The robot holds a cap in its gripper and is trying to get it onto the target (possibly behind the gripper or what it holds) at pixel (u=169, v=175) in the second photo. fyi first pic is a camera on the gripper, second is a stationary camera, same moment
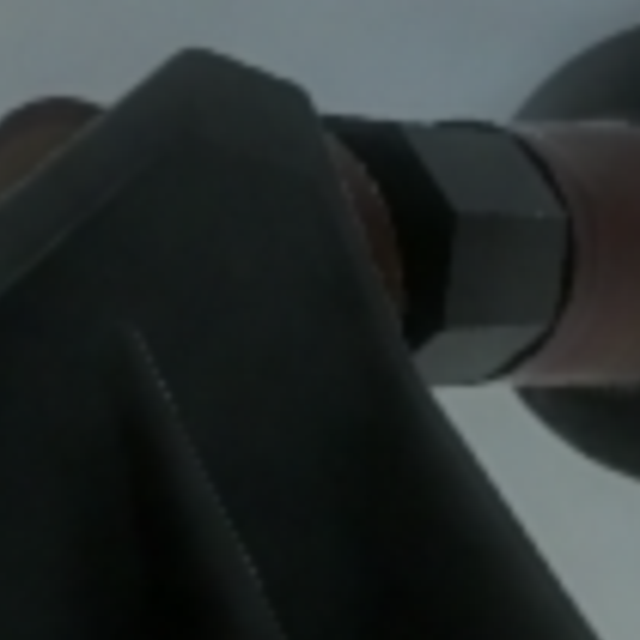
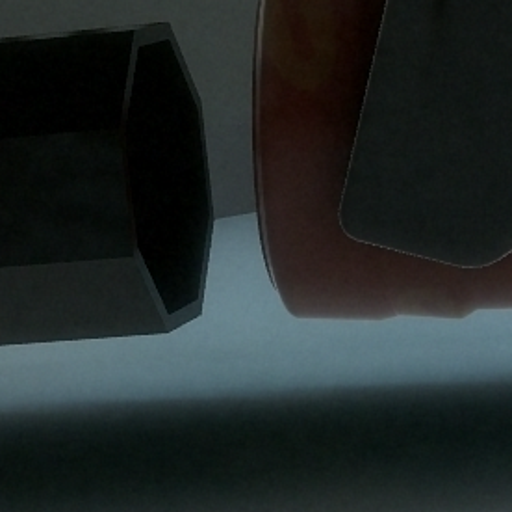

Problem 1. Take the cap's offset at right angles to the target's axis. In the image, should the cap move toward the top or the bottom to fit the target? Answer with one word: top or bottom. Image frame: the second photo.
bottom
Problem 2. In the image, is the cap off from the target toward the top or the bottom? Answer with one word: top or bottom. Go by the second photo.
top
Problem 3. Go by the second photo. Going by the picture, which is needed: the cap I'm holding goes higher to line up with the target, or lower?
lower
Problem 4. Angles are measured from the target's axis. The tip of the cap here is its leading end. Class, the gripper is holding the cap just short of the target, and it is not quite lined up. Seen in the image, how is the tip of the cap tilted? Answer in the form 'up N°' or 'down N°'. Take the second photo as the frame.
up 4.1°
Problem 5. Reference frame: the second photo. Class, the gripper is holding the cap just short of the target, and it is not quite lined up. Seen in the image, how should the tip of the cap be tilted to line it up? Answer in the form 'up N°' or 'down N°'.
down 4.1°
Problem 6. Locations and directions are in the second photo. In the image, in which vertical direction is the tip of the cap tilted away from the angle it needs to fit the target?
Up
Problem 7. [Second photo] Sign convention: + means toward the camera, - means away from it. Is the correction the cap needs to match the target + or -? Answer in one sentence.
The correction is +.
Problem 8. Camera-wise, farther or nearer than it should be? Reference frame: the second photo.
Farther
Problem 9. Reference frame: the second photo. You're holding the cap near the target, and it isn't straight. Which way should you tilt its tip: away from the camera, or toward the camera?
away
